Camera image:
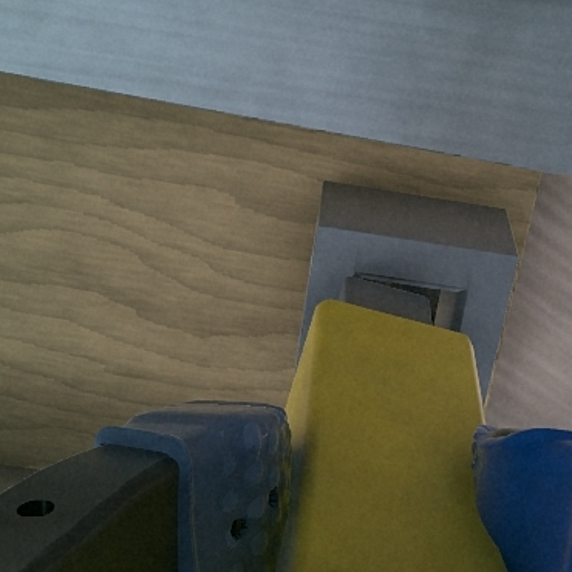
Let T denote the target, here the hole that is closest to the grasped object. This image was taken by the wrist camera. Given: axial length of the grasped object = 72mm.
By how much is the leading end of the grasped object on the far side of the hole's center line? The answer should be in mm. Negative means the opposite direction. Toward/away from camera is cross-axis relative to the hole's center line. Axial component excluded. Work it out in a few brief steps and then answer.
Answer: Leading end at (375, 315), hole at (401, 331)
Gap along the axis ≈ 0.6 mm
Pushed straight in, it lands at (375, 313)
Its miss has a component of 18.3 px toward the camera
Scale that way ≈ 6.37 px/mm
Offset = 18.3 / 6.37 = 2.9 mm
Answer: -2.9
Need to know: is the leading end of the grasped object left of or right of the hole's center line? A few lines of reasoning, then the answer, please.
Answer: Leading end at (375, 315), hole at (401, 331)
Gap along the axis ≈ 0.6 mm
Pushed straight in, it lands at (375, 313)
Its miss has a component of 26.2 px left
Scale that way ≈ 7.12 px/mm
Offset = 26.2 / 7.12 = 3.7 mm
Answer: left
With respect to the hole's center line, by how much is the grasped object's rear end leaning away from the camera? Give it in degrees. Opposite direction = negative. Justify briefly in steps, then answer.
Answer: If it were straight, the grasped object would be seen about 26° from end-on
It's seen about 26° from end-on
Its rear end leans 26 - 26 = 0°
Answer: 0
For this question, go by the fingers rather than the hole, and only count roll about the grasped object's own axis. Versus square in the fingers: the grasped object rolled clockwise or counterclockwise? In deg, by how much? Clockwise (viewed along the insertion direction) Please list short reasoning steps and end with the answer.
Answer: Across its leading end, its midline runs from (338, 305) to (412, 325)
Square in the fingers, that would run from (336, 314) to (414, 316)
So it's rolled about 14° clockwise
Answer: 14° clockwise
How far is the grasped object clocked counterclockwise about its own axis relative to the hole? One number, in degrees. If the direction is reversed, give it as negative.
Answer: -7
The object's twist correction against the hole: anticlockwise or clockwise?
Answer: The twist correction is anticlockwise.
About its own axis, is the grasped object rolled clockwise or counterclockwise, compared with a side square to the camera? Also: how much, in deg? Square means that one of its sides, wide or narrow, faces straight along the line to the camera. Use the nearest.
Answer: 17° clockwise
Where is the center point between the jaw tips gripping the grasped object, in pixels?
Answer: (380, 487)
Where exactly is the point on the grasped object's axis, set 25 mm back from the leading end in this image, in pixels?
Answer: (375, 406)
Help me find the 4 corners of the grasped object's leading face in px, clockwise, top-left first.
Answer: (348, 271), (423, 291), (401, 357), (327, 338)
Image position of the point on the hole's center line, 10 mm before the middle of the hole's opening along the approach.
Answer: (403, 365)
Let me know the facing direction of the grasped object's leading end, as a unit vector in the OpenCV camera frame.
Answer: [-0.03, -0.43, 0.90]
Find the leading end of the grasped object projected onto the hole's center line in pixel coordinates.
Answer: (401, 333)
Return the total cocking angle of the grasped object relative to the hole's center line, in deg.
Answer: 0
